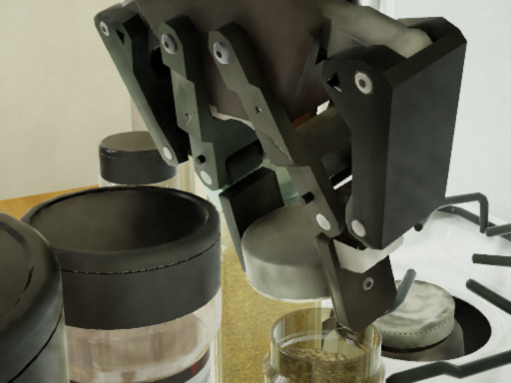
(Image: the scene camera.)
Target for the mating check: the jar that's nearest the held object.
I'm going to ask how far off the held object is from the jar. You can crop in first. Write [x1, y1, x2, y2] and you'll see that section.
[150, 123, 410, 383]
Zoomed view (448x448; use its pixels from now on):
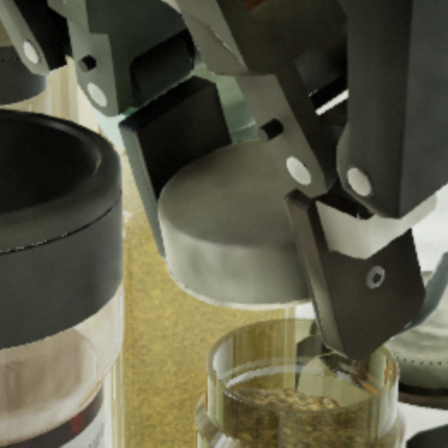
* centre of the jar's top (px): [301, 362]
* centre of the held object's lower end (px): [279, 246]
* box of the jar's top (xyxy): [204, 317, 398, 414]
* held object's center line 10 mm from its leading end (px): [272, 202]
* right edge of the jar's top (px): [399, 366]
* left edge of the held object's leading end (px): [166, 256]
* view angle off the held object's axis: 59°
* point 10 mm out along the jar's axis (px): [303, 318]
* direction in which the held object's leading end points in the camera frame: [0.16, 0.89, 0.43]
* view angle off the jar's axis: 61°
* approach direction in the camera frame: [0.00, 0.94, 0.34]
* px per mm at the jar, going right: 4.9
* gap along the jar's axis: 25.2 mm
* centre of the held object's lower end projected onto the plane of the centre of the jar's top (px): [276, 358]
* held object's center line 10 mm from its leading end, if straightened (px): [280, 199]

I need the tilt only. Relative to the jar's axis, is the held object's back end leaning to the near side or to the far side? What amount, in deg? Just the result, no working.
7° to the near side

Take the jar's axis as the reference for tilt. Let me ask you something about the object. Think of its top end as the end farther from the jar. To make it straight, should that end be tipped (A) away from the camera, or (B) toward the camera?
A

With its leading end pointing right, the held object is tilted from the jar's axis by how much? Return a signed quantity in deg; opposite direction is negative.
9

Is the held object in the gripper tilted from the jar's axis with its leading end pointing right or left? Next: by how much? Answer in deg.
9° right
